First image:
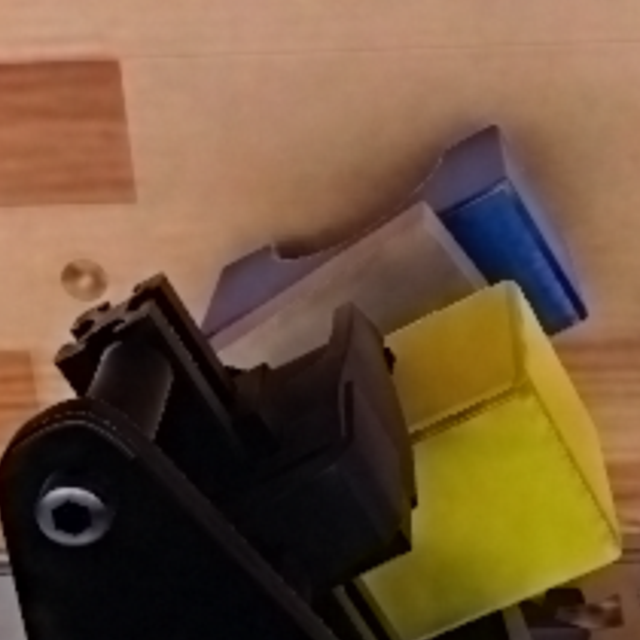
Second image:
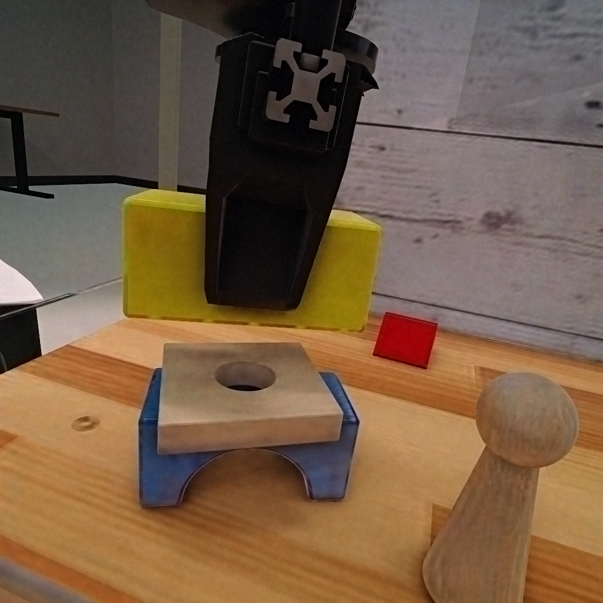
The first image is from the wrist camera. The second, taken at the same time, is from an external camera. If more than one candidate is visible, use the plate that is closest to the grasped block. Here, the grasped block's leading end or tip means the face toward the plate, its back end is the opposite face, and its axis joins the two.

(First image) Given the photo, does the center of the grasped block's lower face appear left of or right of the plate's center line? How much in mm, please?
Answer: left, 2.2 mm
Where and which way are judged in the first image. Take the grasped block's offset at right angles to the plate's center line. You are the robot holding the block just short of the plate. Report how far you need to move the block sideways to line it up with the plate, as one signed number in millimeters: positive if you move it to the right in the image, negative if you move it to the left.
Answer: +2.2 mm
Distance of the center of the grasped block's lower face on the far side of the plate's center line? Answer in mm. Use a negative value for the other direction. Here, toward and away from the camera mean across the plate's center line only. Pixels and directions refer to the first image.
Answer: -3.5
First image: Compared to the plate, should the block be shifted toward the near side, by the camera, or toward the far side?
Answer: Toward the far side, 3.5 mm.
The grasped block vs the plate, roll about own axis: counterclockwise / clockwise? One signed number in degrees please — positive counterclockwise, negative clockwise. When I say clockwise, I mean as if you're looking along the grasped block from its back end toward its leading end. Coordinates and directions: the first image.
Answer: -8
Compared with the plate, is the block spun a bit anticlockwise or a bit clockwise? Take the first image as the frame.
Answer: clockwise
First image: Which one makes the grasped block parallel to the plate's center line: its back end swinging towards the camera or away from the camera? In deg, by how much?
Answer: away, 1 degree
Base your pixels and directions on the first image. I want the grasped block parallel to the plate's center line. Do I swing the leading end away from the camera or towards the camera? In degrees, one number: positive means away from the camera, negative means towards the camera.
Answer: -1
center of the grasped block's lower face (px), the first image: (369, 437)
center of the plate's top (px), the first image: (387, 392)
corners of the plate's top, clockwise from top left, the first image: (194, 368), (423, 217), (579, 417), (356, 550)
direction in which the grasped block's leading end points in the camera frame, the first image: [0.02, -0.30, 0.95]
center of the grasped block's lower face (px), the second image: (248, 309)
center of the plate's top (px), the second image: (244, 374)
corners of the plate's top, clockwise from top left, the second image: (161, 342), (300, 341), (346, 413), (156, 424)
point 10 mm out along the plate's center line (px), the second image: (246, 341)
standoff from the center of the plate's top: 18.1 mm
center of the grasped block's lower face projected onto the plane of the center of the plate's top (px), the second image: (243, 367)
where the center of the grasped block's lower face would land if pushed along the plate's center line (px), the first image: (375, 373)
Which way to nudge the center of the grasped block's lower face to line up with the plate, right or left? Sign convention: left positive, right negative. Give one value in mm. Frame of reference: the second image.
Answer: -0.2
